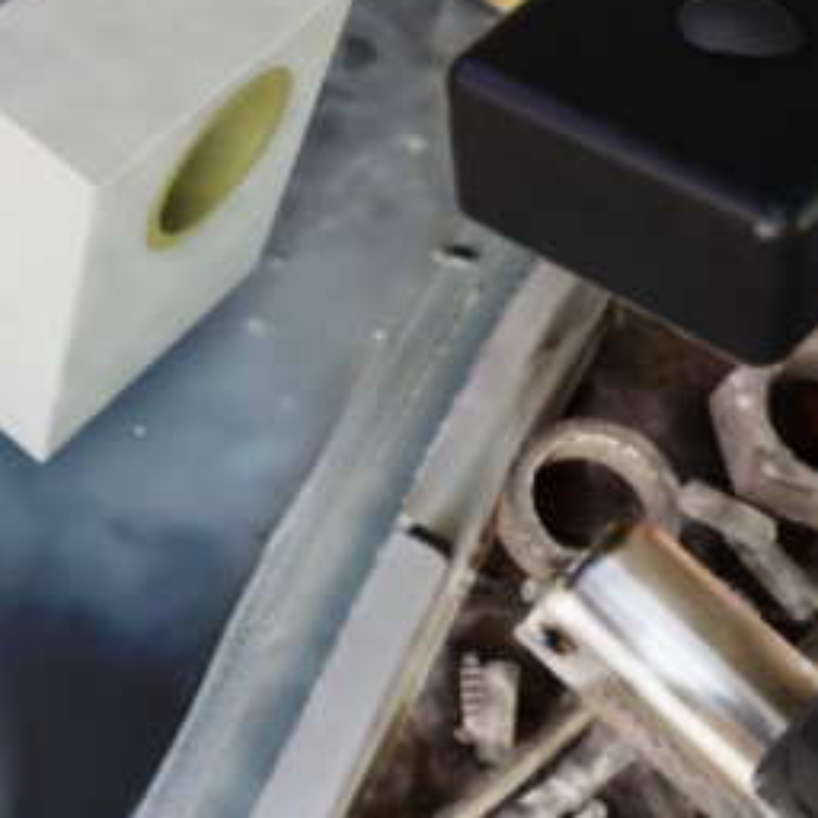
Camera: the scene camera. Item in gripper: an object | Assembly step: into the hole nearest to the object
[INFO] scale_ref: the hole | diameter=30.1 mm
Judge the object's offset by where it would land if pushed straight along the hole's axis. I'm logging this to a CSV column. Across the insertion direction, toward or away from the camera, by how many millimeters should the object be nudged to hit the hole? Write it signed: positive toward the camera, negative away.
4.9
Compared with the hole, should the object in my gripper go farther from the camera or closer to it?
It should go closer to the camera.
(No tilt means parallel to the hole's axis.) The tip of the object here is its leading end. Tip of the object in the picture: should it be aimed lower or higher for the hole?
lower
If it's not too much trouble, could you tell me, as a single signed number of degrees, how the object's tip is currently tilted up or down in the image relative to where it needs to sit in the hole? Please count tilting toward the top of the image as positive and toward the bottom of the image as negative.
+3.2°
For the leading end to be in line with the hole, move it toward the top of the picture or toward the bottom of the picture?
Up
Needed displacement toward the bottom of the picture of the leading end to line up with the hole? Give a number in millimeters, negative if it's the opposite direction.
-16.4
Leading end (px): (571, 568)
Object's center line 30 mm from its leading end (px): (722, 702)
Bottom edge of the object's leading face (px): (511, 632)
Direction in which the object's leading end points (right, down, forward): [-0.72, -0.67, 0.20]
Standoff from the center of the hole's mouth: 84.4 mm
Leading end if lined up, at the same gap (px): (640, 486)
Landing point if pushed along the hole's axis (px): (165, 245)
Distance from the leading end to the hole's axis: 17.1 mm
